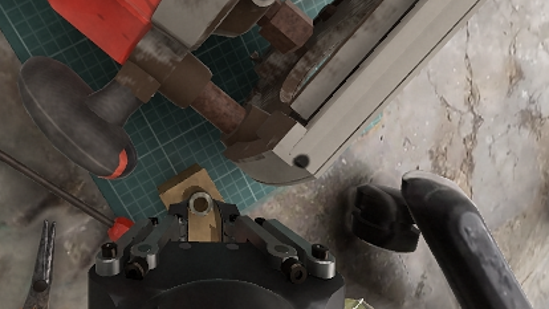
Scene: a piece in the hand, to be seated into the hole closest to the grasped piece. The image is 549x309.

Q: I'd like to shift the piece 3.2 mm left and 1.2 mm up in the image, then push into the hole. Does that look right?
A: Not yet. Swing the piece's back end 3° right and 6° up in the image, pivoting on its leading end. Then make that move, and slide it straight in.
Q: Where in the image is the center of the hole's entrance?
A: (194, 198)
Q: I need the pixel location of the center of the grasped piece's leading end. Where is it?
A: (199, 201)
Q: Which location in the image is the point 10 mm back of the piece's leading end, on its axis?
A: (200, 203)
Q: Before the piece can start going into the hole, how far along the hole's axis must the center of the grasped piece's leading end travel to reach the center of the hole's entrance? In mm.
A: Can't tell exactly from nearly end-on: probably 0 to 25 mm. A side view would help.
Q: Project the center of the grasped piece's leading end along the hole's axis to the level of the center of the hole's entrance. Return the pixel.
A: (199, 200)
